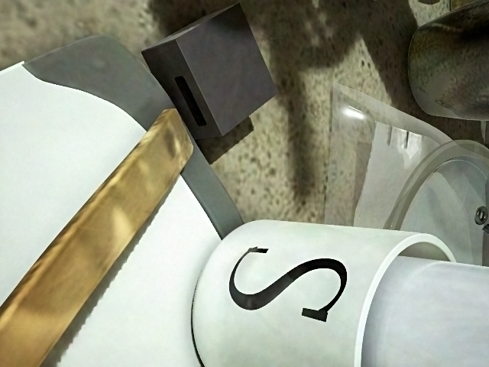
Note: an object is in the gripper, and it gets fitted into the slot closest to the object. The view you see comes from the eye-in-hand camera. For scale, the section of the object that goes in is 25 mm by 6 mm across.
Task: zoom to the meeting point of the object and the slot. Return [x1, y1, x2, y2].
[30, 10, 260, 240]
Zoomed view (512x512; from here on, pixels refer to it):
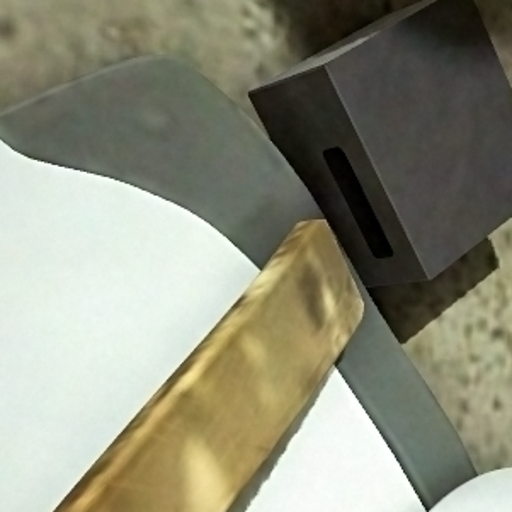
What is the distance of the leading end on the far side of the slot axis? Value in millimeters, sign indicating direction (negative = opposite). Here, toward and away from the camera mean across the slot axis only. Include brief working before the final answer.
Leading end at (336, 264), slot at (358, 204)
Gap along the axis ≈ 11.5 mm
Pushed straight in, it lands at (372, 238)
Its miss has a component of 8.6 px away from the camera
Scale that way ≈ 2.65 px/mm
Offset = 8.6 / 2.65 = 3.2 mm
Answer: 3.2
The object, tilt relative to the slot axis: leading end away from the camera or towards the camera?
Away
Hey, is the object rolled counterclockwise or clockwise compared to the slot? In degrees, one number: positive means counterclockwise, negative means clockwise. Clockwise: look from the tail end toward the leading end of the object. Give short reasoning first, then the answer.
Across its leading end, its midline runs from (315, 218) to (356, 308)
Matched to the slot, that would run from (310, 219) to (360, 307)
So it's rolled about 6° clockwise
Answer: -6
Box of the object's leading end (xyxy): [307, 217, 364, 309]
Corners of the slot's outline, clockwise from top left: (320, 150), (340, 145), (395, 256), (374, 259)
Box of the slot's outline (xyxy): [320, 145, 395, 259]
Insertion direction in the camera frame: [0.61, -0.55, 0.57]
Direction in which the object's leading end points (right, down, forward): [0.24, -0.54, 0.81]
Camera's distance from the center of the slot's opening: 25.3 cm
